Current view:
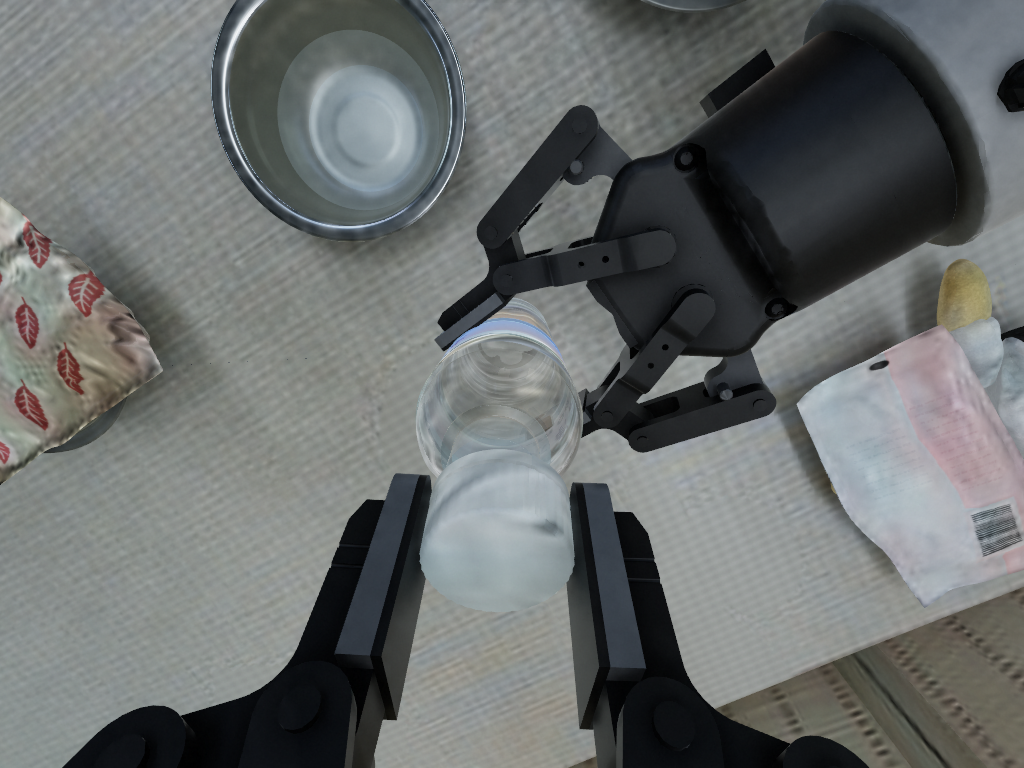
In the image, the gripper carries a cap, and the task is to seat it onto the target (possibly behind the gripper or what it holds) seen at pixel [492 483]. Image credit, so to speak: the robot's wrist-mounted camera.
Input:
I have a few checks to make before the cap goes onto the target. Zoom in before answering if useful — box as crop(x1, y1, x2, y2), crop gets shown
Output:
crop(340, 350, 590, 600)
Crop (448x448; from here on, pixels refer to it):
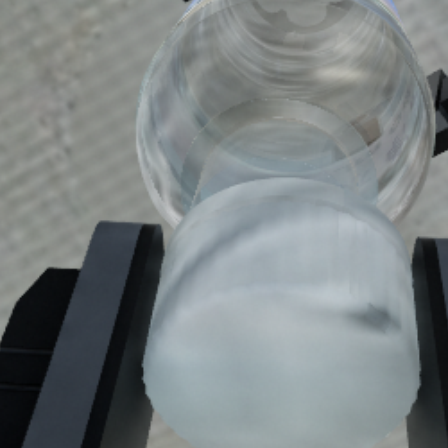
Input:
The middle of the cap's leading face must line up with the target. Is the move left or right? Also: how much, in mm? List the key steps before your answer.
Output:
Leading end at (287, 275), target at (273, 239)
Gap along the axis ≈ 14.9 mm
Pushed straight on, it lands at (291, 221)
Its miss has a component of 15.9 px right
Scale that way ≈ 7.14 px/mm
Offset = 15.9 / 7.14 = 2.2 mm
So: 2.2 mm left
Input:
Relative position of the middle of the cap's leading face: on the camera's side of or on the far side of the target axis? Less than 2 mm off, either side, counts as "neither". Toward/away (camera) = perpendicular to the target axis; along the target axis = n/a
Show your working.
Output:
Leading end at (287, 275), target at (273, 239)
Gap along the axis ≈ 14.9 mm
Pushed straight on, it lands at (291, 221)
Its miss has a component of 19.0 px towards the camera
Scale that way ≈ 6.5 px/mm
Offset = 19.0 / 6.5 = 2.9 mm
So: camera's side
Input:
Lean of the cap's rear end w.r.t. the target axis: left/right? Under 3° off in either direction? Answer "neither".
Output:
neither
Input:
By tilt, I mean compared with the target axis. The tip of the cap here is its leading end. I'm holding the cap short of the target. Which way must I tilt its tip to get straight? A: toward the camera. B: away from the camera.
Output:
B
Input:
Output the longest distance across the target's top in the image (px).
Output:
178
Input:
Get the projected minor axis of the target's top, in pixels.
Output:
160
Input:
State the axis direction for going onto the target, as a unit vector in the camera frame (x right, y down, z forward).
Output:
[0.02, -0.26, 0.97]
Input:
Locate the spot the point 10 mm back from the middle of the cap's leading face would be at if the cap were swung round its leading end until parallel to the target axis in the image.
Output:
(283, 321)
